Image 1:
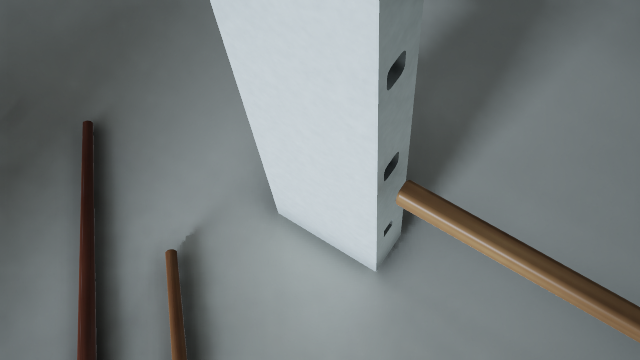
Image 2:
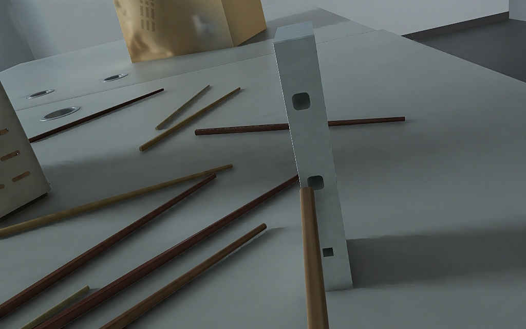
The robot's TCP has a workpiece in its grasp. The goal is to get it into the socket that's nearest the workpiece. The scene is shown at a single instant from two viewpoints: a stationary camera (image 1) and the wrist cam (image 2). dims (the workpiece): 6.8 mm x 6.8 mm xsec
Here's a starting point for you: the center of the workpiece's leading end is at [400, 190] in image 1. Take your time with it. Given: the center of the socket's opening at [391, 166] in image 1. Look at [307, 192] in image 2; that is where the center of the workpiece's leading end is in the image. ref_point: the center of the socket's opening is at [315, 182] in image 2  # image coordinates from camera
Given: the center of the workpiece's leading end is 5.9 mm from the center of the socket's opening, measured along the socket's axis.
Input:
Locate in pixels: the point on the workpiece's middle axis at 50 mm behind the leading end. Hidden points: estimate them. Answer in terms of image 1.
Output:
[571, 286]
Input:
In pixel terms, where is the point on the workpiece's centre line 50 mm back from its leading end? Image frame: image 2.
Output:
[313, 262]
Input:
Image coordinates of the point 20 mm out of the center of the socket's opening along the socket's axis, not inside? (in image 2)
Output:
[317, 203]
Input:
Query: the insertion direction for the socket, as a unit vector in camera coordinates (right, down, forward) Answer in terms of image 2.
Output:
[0.08, -0.43, 0.90]
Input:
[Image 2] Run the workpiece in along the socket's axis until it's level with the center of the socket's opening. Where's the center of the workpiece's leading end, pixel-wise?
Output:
[306, 186]
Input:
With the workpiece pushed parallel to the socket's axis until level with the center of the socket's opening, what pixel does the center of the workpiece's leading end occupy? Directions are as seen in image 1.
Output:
[382, 180]
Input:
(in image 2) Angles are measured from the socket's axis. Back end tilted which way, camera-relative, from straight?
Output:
Away from the camera.
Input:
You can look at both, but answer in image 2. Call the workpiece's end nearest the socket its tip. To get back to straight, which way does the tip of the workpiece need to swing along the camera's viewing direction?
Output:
Away from the camera
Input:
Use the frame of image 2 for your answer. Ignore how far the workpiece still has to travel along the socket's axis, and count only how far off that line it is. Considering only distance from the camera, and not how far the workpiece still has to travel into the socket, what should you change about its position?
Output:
Move it closer to the camera
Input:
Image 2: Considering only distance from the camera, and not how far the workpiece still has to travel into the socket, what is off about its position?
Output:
It is too far from the camera
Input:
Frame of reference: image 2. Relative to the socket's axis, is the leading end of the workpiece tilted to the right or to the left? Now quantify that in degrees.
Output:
Left, 2°
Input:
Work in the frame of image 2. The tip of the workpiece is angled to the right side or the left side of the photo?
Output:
It is angled to the left side.
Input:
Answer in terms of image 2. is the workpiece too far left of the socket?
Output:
yes
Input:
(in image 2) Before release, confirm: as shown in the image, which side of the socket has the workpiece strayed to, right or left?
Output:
Left
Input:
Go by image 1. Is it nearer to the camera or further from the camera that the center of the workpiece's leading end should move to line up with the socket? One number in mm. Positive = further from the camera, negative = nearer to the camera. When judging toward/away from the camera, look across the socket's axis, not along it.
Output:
1.0
